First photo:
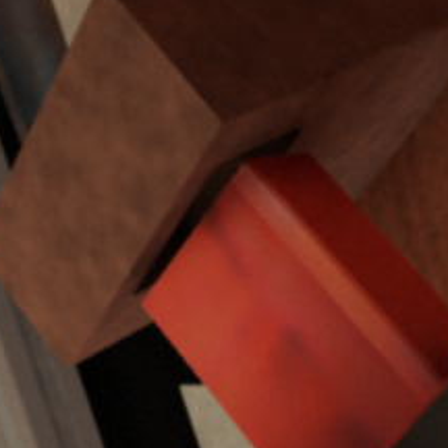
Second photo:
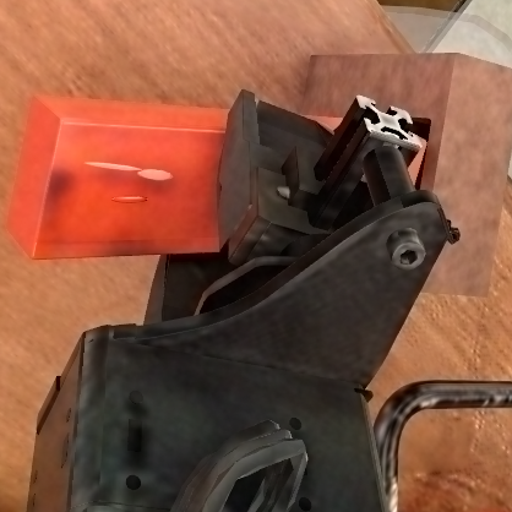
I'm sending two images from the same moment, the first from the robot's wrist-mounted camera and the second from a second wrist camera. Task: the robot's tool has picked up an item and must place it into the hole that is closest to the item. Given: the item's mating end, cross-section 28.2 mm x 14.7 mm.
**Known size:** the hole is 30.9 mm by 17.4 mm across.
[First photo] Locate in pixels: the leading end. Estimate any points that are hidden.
[222, 224]

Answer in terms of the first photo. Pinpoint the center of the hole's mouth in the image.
[216, 212]

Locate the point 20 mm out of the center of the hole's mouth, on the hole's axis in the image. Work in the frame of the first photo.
[308, 324]

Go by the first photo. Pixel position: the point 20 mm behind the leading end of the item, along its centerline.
[310, 337]

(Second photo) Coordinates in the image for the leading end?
[395, 183]

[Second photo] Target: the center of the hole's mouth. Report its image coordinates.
[399, 176]

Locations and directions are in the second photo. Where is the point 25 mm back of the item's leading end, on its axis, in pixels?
[318, 179]

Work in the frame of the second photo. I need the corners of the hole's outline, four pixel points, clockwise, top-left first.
[388, 115], [431, 118], [411, 242], [368, 231]

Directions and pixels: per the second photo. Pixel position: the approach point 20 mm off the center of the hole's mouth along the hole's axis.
[335, 165]

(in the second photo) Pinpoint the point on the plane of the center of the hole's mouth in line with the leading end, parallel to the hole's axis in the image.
[403, 184]

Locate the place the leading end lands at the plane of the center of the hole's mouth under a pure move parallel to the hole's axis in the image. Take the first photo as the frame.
[210, 210]

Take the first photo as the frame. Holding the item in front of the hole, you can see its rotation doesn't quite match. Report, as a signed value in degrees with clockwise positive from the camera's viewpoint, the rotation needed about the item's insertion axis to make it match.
-16 degrees

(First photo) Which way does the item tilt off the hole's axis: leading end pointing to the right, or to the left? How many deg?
1° right

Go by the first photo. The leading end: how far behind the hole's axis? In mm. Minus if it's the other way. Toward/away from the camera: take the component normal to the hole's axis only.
-3

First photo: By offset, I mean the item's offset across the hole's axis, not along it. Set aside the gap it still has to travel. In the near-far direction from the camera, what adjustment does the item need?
Move it farther from the camera.

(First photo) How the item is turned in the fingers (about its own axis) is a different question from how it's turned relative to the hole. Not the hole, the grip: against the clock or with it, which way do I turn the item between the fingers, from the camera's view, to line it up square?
with

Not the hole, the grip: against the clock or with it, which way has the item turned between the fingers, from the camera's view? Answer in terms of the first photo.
against

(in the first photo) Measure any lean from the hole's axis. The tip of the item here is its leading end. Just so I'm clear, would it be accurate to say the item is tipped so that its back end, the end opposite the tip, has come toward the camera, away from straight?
Yes

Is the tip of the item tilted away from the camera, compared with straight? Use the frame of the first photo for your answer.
Yes

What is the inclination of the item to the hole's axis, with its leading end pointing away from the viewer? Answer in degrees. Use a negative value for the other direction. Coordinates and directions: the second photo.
6

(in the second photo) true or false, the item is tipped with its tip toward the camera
false
